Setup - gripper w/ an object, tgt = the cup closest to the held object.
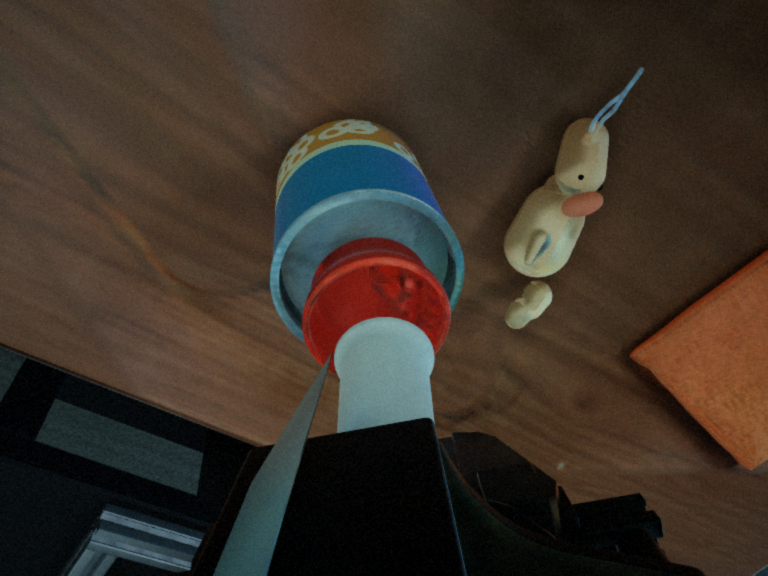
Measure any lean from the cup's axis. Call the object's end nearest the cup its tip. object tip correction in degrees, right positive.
-6
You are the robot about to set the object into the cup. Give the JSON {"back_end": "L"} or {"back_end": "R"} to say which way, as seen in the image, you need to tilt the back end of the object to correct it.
{"back_end": "R"}
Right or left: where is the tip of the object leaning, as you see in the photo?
right
